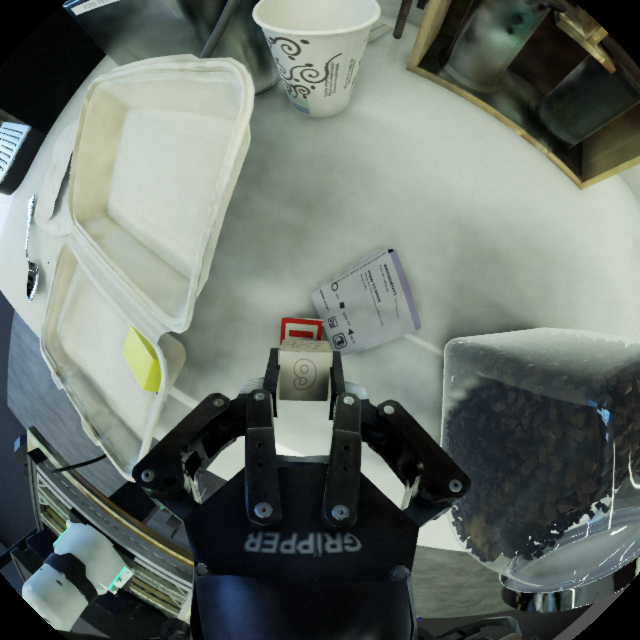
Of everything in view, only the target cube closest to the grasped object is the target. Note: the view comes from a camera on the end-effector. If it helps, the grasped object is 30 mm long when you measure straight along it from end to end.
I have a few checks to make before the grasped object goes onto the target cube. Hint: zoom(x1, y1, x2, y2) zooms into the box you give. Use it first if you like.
zoom(220, 290, 370, 440)
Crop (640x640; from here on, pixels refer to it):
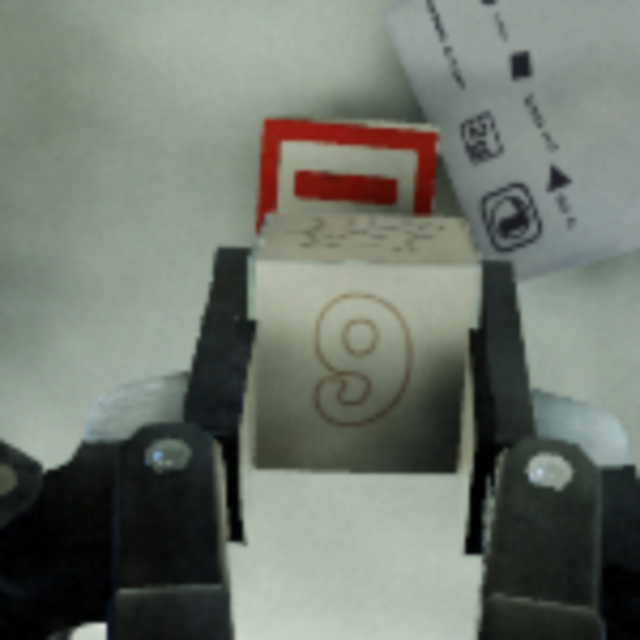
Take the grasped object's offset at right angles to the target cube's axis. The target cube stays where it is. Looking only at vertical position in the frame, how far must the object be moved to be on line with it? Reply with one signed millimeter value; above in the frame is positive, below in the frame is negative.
+13 mm
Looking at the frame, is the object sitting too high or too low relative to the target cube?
Too low
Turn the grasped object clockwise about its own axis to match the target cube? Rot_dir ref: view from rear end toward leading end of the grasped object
yes
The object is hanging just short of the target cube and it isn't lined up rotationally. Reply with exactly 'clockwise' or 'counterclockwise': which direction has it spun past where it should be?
counterclockwise
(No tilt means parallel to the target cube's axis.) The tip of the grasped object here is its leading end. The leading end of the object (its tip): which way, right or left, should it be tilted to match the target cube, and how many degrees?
Right, 4°
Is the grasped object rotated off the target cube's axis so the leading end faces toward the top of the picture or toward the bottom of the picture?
up
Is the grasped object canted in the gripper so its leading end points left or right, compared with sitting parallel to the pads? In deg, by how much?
0°
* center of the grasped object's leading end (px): [362, 307]
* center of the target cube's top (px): [343, 214]
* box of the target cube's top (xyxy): [250, 116, 439, 310]
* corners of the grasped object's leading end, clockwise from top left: [266, 210], [464, 216], [455, 399], [265, 394]
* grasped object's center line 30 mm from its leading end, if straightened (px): [347, 350]
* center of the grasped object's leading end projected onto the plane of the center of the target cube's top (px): [368, 291]
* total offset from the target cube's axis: 14 mm
